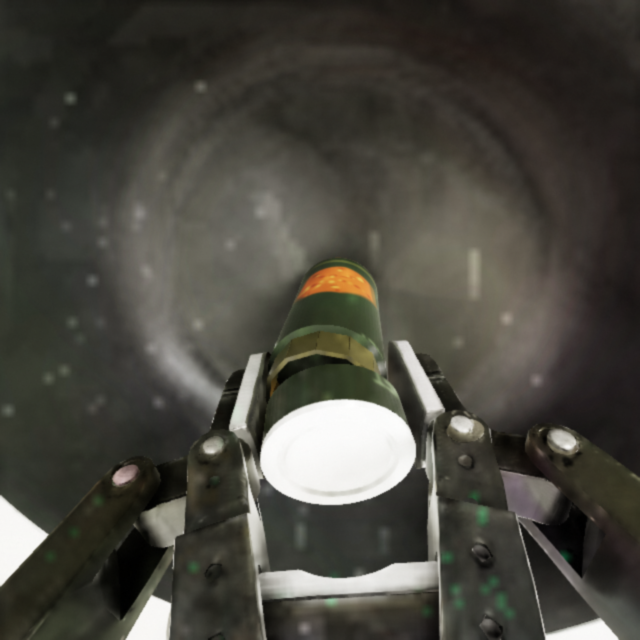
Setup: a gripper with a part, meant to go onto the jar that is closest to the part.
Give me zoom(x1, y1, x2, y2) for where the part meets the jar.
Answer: zoom(210, 270, 450, 510)
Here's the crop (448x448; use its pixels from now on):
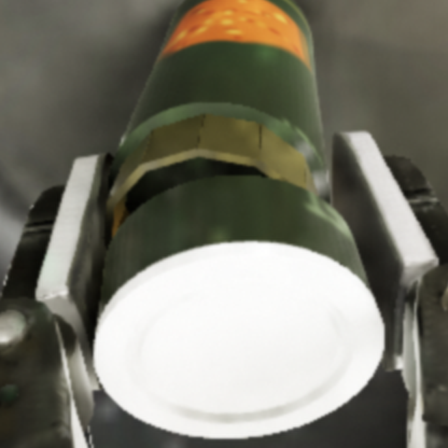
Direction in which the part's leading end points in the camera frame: [-0.04, -0.51, 0.86]
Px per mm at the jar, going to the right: 6.2
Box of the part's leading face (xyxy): [104, 174, 356, 357]

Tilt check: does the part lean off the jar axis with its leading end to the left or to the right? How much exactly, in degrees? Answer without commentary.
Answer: Left, 9°
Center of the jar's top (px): (211, 244)
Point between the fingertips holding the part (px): (224, 174)
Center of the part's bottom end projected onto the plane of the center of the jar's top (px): (233, 256)
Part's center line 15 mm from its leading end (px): (240, 359)

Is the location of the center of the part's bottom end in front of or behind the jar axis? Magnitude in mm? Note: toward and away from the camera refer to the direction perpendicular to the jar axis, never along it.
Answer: Behind, 1.8 mm

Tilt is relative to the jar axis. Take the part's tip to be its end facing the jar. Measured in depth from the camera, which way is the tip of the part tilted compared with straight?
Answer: Toward the camera

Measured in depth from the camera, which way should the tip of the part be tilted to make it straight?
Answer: Away from the camera
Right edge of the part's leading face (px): (355, 279)
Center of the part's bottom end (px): (231, 275)
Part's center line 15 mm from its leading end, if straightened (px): (222, 354)
